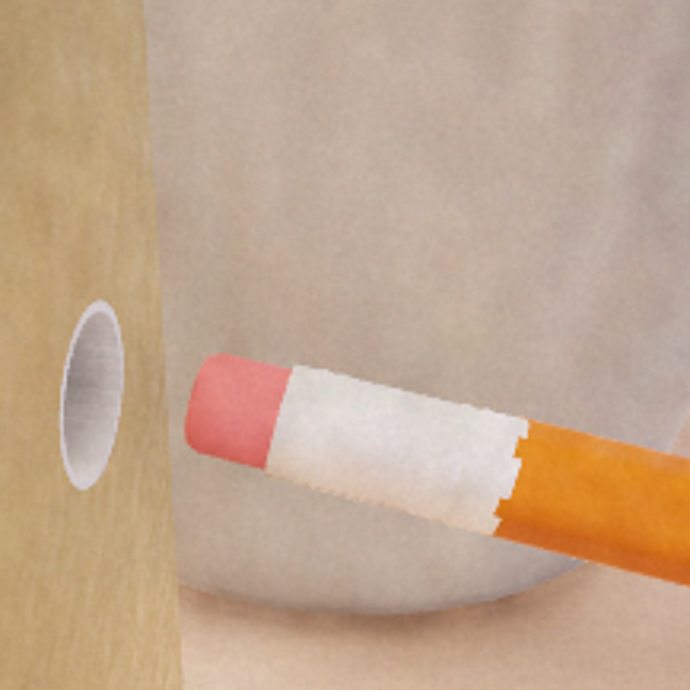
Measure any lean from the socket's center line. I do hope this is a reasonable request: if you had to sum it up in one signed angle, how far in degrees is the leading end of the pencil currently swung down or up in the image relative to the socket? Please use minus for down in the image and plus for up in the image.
+8°
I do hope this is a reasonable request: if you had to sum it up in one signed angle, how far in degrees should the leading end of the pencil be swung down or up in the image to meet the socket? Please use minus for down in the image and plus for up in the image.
-8°
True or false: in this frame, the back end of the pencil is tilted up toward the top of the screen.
False
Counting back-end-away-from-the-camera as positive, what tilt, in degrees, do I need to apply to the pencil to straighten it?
-8 degrees
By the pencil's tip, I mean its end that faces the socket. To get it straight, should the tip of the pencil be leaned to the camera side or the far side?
Lean it 8° to the far side.
